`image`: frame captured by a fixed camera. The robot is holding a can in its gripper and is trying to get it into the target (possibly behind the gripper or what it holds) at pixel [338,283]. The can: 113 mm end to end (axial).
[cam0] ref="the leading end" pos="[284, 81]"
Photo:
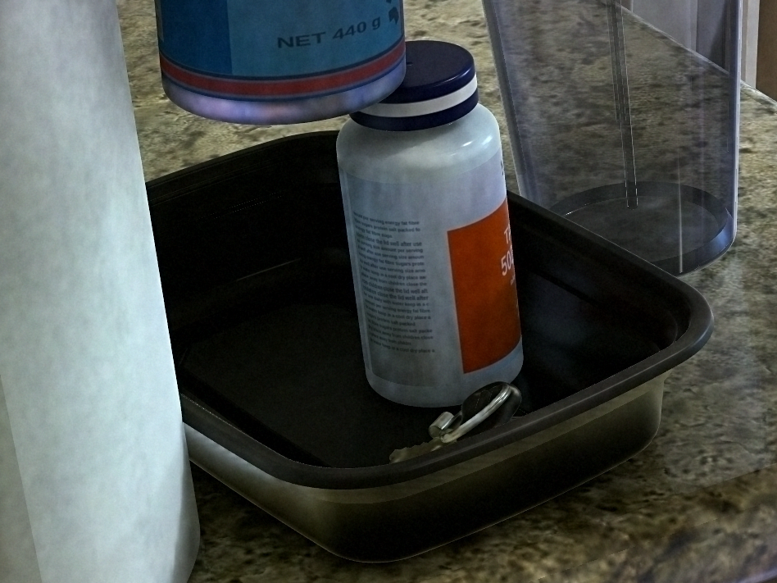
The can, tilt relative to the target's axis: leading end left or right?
Left
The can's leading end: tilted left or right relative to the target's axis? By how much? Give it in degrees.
4° left
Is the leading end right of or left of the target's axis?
Left
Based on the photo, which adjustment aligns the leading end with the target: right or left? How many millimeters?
7.8 mm right
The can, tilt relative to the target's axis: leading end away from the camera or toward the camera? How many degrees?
1° toward
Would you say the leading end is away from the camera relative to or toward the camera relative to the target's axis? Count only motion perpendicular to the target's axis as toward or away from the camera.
Toward
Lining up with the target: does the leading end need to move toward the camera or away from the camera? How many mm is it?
4.3 mm away
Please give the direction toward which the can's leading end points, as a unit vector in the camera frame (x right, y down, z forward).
[0.05, 0.90, 0.43]
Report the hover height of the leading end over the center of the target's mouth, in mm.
70.4
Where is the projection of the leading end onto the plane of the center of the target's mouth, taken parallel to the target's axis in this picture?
[314, 292]
